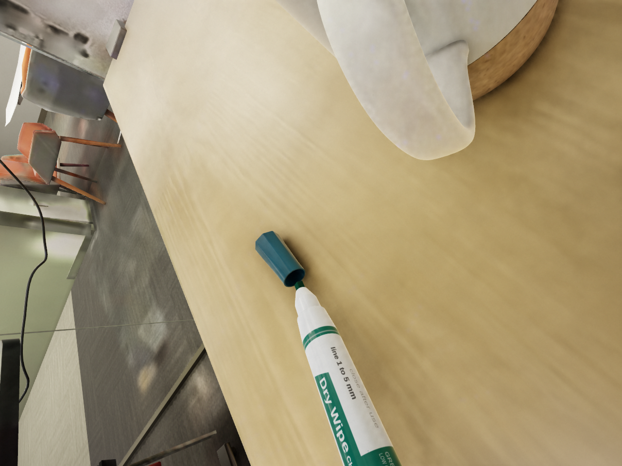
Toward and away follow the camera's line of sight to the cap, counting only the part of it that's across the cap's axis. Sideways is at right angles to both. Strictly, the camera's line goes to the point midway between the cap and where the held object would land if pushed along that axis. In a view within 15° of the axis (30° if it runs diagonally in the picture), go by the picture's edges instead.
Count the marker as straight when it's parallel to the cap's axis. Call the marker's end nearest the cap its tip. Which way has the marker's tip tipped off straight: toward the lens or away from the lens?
Away from the lens, by 10°.
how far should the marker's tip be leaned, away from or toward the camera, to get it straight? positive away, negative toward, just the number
-10°
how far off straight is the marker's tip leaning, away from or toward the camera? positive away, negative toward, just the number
+10°
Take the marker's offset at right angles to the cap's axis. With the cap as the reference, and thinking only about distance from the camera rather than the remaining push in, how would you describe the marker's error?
Closer to the camera than the target
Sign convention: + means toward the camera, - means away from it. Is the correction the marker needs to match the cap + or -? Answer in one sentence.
The correction is -.
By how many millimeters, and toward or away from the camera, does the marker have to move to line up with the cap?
2 mm away from the camera.
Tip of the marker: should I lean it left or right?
Left.
